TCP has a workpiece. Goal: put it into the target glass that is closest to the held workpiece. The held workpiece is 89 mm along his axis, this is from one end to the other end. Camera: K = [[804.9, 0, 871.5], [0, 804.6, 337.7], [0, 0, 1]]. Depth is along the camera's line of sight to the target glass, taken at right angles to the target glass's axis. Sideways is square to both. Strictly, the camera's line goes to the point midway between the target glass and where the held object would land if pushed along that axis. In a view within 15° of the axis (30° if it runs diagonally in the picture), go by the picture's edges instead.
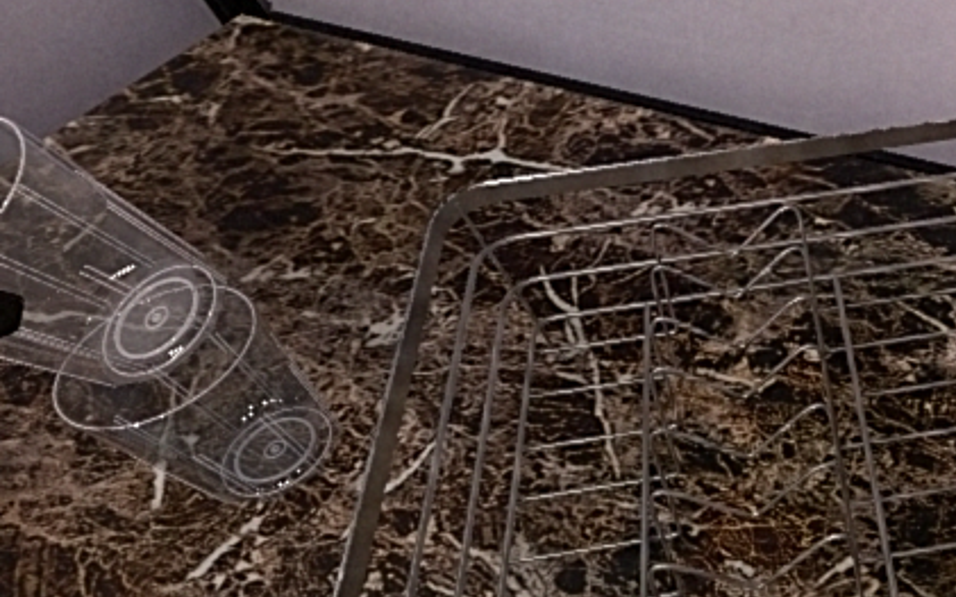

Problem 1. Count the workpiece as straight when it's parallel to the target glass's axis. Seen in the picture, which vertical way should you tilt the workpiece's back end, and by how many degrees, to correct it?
Up, 15°

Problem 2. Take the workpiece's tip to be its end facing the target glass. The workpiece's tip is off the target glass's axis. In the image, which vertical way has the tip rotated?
Up
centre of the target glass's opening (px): (157, 352)
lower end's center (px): (160, 319)
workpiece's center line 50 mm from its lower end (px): (38, 263)
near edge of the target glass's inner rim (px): (202, 391)
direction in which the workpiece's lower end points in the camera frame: [0.19, 0.42, 0.89]
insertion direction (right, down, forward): [0.04, 0.62, 0.79]
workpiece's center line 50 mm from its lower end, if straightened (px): (69, 240)
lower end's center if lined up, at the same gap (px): (135, 334)
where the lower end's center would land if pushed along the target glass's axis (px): (181, 337)
